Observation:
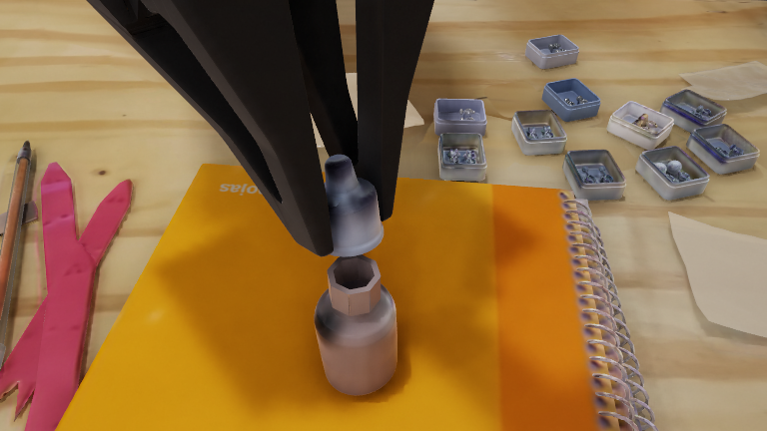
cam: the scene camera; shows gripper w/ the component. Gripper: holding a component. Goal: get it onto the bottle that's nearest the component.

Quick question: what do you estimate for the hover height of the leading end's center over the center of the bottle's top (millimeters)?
1.7
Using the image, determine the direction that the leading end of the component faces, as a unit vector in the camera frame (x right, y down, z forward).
[0.10, 0.82, 0.56]
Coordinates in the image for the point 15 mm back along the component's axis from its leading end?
(341, 185)
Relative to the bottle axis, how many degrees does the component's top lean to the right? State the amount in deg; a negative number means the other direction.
-6
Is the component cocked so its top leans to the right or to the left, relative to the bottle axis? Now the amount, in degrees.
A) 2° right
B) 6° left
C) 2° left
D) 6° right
B
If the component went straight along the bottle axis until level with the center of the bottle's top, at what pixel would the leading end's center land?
(350, 241)
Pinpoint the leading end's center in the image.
(350, 236)
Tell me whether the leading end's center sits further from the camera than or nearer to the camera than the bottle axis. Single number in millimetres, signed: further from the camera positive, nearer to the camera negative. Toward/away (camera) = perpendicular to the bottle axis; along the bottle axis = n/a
10.5
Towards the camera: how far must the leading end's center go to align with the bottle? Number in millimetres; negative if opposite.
10.5
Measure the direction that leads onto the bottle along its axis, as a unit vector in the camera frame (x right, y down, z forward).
[-0.01, 0.72, 0.69]
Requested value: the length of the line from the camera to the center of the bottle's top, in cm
13.6 cm
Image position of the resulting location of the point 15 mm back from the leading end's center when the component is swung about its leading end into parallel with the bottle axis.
(348, 191)
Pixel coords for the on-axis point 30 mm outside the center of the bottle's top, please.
(349, 175)
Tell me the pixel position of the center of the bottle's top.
(353, 273)
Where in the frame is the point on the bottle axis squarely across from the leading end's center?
(353, 268)
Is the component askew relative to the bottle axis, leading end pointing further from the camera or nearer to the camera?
Nearer
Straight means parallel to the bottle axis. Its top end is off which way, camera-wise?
Away from the camera.
